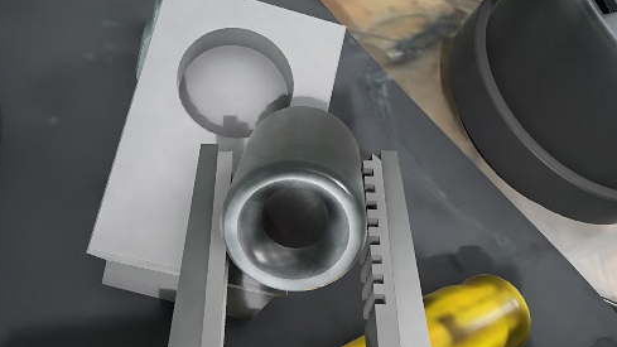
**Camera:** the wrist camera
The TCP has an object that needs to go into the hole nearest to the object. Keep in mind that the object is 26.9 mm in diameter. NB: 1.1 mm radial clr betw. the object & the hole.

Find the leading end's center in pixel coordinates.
(302, 161)

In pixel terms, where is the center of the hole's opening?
(236, 82)

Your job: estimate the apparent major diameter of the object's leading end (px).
115

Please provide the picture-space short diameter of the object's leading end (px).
107

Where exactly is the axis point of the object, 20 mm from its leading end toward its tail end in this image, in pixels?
(297, 197)

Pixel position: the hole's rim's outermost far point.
(254, 31)

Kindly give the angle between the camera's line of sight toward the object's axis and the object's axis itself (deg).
21

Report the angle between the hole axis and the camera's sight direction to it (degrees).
20

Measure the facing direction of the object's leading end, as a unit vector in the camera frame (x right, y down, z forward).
[0.00, -0.40, 0.92]

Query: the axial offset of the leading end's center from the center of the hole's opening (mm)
9.7

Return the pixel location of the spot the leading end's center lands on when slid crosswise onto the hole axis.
(238, 68)

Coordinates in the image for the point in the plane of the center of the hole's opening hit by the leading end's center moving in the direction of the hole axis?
(296, 170)

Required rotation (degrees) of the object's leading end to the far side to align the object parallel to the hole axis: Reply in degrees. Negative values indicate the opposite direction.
-36

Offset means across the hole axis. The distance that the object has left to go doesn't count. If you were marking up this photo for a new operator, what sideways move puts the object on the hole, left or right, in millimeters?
Left, 21.1 mm

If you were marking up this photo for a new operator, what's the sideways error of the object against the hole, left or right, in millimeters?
Right, 21.1 mm

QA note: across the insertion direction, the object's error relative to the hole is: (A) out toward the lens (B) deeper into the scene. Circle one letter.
A
